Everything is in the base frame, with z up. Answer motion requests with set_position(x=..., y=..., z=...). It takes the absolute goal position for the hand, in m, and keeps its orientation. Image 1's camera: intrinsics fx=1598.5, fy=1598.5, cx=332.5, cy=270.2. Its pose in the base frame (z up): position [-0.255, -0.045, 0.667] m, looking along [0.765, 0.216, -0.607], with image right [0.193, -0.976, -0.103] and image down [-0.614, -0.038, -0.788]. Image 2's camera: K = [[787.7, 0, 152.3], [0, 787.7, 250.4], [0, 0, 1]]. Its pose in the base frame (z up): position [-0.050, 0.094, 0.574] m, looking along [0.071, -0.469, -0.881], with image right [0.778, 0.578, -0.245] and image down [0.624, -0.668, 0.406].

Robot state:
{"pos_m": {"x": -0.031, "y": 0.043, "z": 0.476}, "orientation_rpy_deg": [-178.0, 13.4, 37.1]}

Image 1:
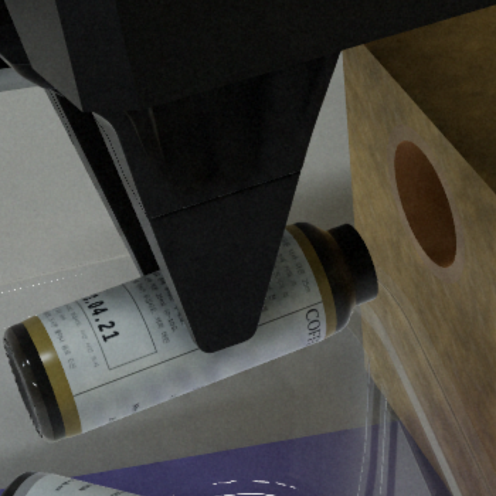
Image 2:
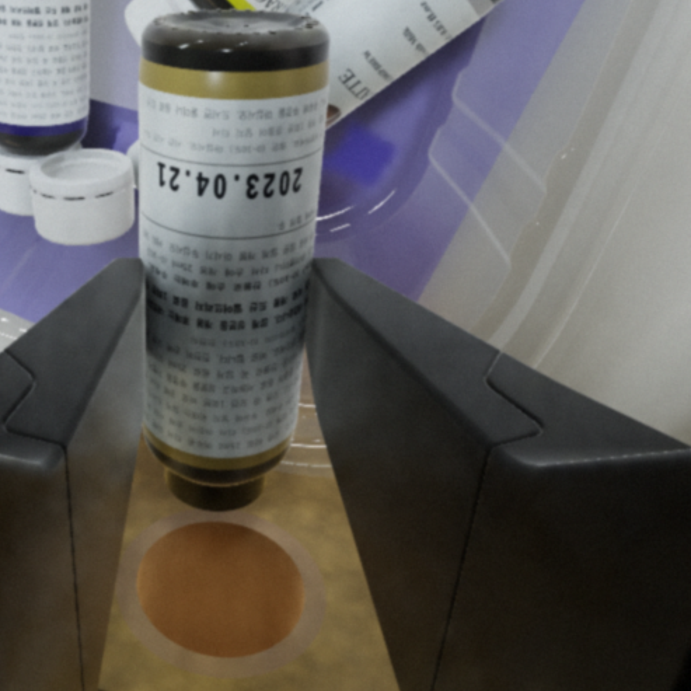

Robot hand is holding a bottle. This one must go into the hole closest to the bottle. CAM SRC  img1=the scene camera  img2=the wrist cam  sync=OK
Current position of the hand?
{"x": -0.031, "y": 0.043, "z": 0.476}

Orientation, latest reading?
[-178.0, 13.4, 37.1]

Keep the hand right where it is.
set_position(x=-0.031, y=0.043, z=0.476)

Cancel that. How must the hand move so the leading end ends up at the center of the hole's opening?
set_position(x=-0.019, y=0.031, z=0.482)
